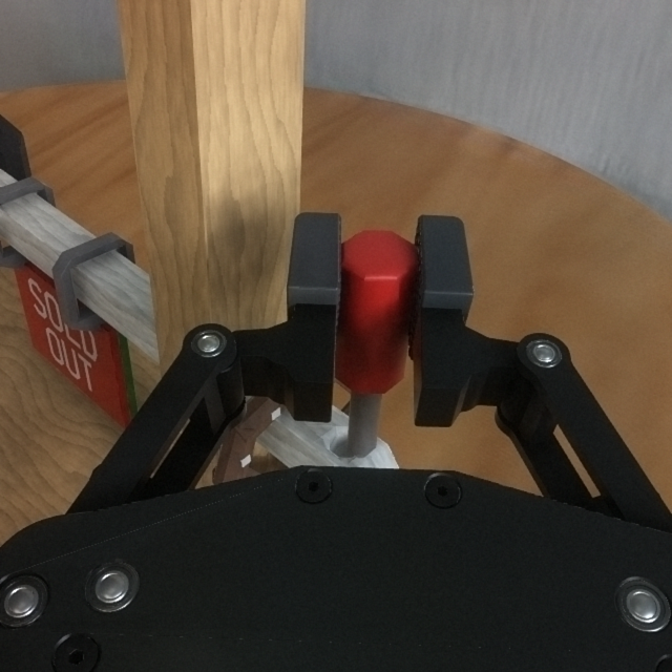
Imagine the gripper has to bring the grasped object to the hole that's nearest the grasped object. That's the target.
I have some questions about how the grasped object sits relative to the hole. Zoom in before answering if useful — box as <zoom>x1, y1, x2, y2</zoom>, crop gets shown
<zoom>240, 360, 460, 580</zoom>
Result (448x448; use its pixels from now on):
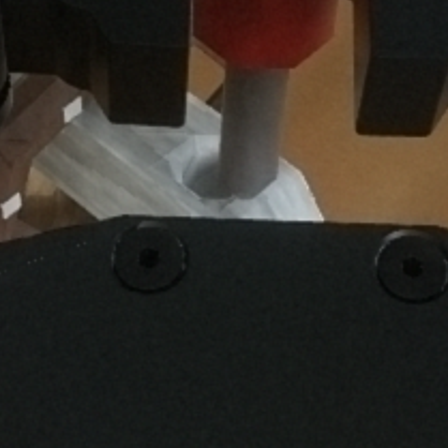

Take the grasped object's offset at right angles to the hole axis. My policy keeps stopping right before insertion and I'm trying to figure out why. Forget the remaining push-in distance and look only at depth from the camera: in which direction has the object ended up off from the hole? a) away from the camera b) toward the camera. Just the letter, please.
b

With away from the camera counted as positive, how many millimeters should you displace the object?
5.4 mm

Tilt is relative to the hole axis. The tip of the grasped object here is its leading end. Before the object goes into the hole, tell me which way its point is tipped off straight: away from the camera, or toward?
Away

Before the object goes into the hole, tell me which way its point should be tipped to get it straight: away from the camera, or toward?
Toward

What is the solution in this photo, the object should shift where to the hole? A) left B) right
A

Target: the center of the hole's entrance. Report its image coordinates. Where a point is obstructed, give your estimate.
(214, 166)

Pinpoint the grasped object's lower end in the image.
(245, 191)

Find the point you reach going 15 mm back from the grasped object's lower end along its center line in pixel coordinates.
(253, 101)

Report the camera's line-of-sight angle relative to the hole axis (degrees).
43

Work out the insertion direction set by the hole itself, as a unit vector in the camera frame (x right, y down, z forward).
[-0.05, 0.77, 0.63]

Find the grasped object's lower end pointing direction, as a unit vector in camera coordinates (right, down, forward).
[-0.03, 0.70, 0.71]

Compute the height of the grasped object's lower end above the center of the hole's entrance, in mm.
2.5

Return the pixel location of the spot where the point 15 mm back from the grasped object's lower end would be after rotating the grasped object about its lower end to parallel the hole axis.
(256, 89)

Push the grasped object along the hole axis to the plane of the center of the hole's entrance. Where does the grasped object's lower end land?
(243, 207)

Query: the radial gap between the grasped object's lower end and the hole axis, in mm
6.5

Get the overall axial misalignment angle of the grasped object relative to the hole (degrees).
6
